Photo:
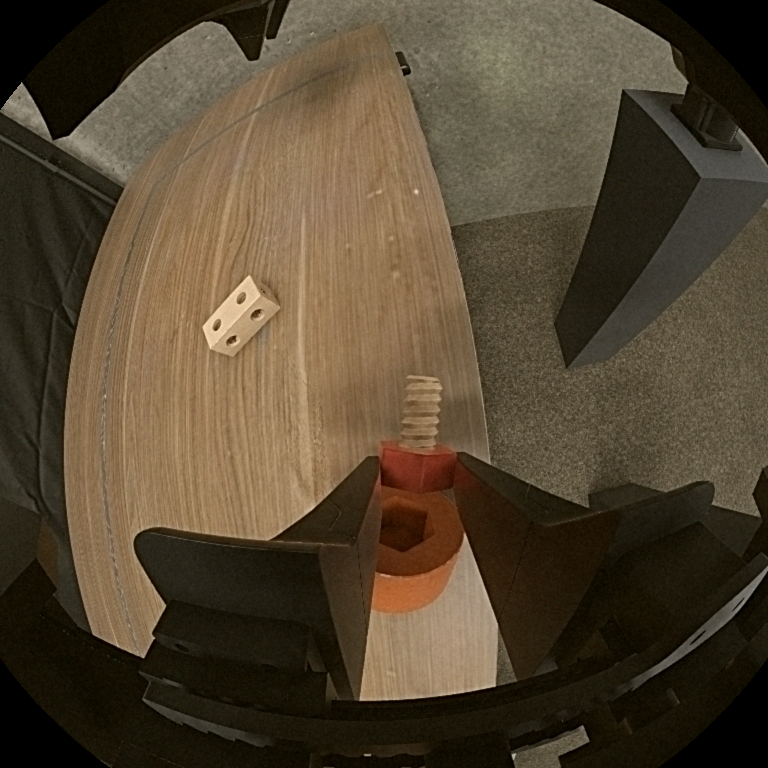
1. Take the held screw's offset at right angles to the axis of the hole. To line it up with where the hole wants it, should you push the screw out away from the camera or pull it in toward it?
Push out

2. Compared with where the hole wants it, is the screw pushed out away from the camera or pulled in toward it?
Pulled in

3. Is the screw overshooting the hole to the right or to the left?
right

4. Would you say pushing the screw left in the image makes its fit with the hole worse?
No

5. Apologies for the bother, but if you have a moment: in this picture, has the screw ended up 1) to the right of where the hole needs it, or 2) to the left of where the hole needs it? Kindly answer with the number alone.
1

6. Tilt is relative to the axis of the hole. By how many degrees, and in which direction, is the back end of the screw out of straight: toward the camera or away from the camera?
25.1°, away from the camera
